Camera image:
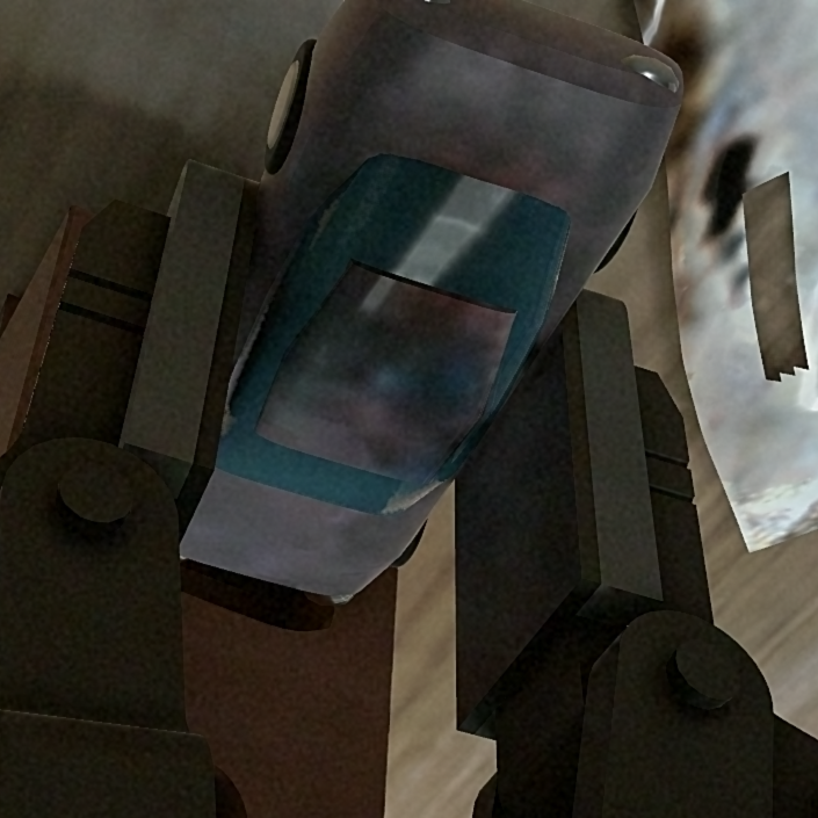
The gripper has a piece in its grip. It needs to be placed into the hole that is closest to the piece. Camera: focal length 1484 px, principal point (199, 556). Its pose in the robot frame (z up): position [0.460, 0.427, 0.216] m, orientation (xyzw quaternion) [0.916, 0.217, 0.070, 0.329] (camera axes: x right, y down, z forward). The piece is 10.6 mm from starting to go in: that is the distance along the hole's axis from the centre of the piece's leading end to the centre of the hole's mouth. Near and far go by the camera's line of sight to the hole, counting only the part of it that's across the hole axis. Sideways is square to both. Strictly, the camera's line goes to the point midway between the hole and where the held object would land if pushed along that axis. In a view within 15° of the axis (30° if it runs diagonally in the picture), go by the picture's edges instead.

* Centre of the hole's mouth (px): (224, 557)
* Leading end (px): (242, 565)
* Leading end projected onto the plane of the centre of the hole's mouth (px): (201, 609)
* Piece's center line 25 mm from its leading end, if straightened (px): (355, 441)
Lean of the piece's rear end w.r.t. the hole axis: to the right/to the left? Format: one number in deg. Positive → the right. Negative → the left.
-9
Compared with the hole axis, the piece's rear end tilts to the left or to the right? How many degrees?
Left, 9°
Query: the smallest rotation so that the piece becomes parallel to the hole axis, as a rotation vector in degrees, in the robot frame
[2, 3, -9]
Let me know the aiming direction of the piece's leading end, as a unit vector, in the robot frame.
[0.16, -0.96, -0.24]
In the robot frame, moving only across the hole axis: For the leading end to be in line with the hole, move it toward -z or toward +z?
-z
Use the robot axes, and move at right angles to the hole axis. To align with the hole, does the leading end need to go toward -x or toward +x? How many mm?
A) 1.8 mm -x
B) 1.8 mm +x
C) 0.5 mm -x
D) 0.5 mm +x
B
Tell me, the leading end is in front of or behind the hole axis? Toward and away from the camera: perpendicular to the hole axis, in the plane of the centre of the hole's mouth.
In front
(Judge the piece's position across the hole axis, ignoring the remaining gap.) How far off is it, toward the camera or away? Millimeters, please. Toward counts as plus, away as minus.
+8.4 mm
